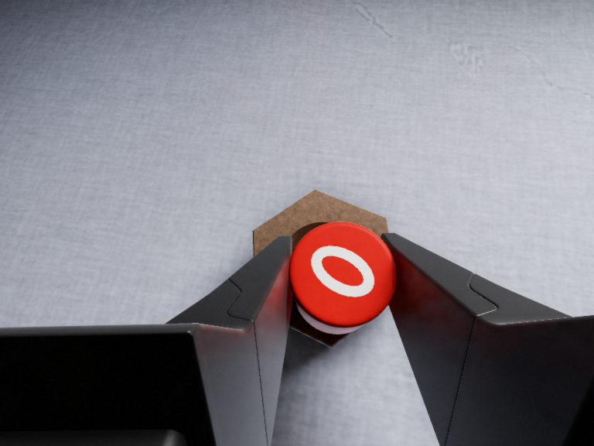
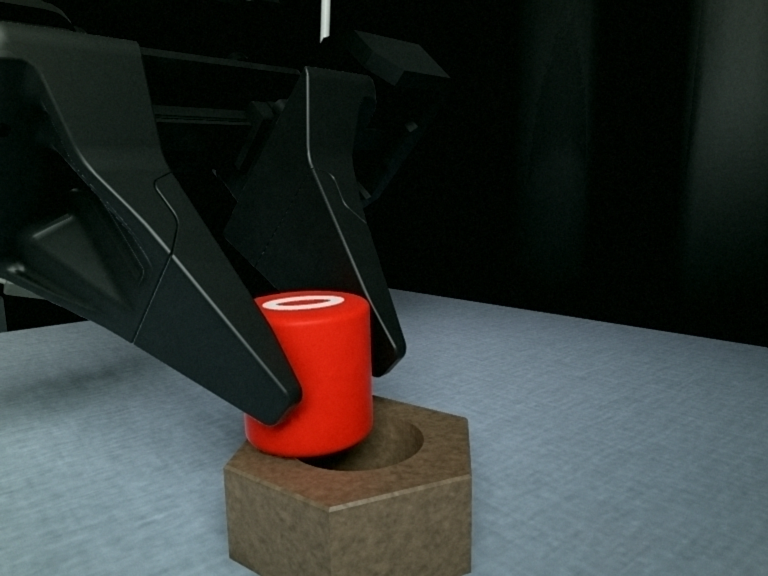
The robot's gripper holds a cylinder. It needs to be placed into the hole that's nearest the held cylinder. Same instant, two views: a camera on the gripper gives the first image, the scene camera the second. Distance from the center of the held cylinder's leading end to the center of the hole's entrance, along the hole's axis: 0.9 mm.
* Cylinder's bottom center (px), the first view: [335, 290]
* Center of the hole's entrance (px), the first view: [322, 261]
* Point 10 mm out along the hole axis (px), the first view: [322, 254]
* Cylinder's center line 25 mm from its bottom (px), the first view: [341, 274]
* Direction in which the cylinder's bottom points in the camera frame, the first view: [0.04, 0.36, 0.93]
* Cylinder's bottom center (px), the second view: [310, 429]
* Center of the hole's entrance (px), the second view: [356, 438]
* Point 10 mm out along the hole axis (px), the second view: [355, 395]
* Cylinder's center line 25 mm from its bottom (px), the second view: [304, 321]
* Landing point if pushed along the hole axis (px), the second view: [310, 432]
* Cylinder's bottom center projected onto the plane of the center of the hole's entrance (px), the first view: [335, 291]
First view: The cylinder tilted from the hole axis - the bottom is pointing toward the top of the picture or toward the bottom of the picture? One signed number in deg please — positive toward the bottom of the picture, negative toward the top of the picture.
1
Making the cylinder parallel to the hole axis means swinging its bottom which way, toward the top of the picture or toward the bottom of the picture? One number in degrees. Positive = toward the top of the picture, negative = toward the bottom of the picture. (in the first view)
1
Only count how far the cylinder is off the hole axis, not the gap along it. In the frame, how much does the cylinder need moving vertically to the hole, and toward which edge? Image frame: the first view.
10 mm, toward the top edge
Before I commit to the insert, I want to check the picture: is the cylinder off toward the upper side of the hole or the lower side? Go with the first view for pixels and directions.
It's off toward the lower side in the picture.
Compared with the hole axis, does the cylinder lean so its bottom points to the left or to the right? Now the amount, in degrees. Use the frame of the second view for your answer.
Right, 1°
